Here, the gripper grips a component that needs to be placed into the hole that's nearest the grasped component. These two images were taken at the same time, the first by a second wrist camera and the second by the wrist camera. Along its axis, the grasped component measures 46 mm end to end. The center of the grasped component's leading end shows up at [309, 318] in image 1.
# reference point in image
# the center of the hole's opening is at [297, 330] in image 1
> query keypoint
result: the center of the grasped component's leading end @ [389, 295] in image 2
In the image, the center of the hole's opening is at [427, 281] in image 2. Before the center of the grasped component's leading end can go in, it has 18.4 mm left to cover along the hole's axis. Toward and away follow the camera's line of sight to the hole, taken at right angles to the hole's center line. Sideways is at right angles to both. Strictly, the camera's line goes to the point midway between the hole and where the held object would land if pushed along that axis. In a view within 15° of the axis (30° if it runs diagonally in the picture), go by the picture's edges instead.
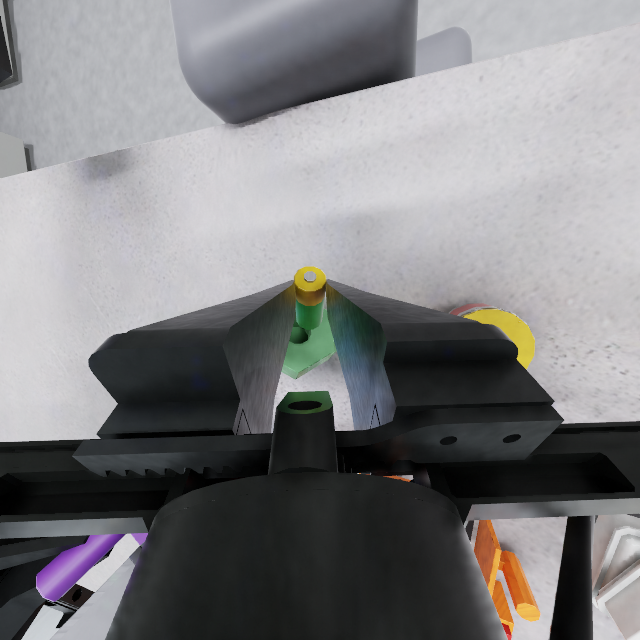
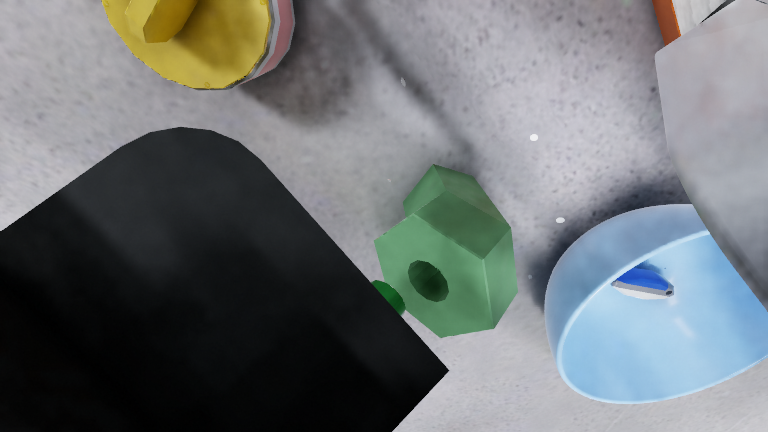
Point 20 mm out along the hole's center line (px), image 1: [300, 319]
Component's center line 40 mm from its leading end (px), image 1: [309, 283]
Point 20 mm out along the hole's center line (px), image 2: [397, 310]
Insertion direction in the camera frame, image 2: [0.64, -0.41, 0.65]
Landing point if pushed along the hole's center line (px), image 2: [416, 270]
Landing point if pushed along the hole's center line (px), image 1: [305, 328]
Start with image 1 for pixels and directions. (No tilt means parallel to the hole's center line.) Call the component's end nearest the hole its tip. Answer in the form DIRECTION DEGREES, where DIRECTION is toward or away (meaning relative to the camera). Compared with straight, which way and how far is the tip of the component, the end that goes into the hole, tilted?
toward 2
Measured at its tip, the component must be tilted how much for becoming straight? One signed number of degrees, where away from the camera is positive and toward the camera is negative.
+2°
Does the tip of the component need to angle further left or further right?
Further left
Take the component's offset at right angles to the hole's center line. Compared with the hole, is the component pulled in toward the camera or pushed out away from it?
Pushed out
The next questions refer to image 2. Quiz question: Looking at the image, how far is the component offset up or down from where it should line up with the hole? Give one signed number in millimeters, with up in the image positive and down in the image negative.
+6 mm
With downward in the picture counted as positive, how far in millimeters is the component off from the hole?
-6 mm
